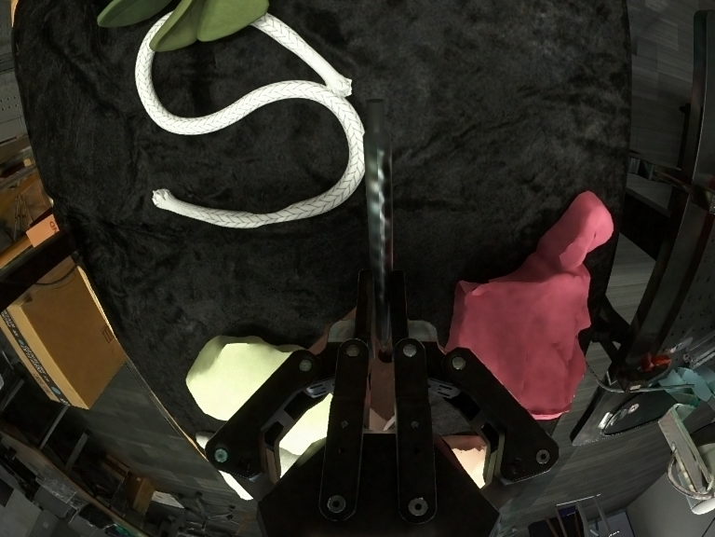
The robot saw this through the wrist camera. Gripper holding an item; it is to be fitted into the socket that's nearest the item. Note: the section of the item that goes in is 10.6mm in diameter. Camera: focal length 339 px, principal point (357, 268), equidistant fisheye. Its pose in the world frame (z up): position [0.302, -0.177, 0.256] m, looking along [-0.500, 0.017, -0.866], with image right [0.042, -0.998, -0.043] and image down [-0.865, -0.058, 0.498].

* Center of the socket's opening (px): (387, 354)
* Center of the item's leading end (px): (383, 350)
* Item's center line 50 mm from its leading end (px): (382, 295)
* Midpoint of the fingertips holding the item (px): (382, 281)
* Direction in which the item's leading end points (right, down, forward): [0.07, 0.73, 0.68]
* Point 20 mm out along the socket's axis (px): (390, 341)
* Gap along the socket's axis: 14.5 mm
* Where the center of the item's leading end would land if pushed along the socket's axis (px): (381, 359)
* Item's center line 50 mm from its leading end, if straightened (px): (393, 309)
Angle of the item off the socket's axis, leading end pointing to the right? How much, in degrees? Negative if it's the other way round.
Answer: 7.6
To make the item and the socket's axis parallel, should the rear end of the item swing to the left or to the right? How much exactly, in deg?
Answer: Right, 7.6 deg
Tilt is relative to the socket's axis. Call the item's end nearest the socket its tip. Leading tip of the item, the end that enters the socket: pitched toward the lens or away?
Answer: Toward the lens
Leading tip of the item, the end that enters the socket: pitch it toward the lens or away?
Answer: Away
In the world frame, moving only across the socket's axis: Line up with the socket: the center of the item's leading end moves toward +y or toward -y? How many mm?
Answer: -y, 3.4 mm
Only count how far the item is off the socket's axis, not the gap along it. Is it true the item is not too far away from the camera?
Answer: Yes
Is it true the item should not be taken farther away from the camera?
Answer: No
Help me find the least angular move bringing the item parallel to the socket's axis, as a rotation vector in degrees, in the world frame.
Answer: [2, -10, -5]
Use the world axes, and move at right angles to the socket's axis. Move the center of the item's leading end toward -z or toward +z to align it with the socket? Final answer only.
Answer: -z
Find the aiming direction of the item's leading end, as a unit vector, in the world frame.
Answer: [-0.97, -0.10, -0.22]
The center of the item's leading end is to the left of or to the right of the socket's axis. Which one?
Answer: Left
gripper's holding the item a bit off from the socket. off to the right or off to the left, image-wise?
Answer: to the left
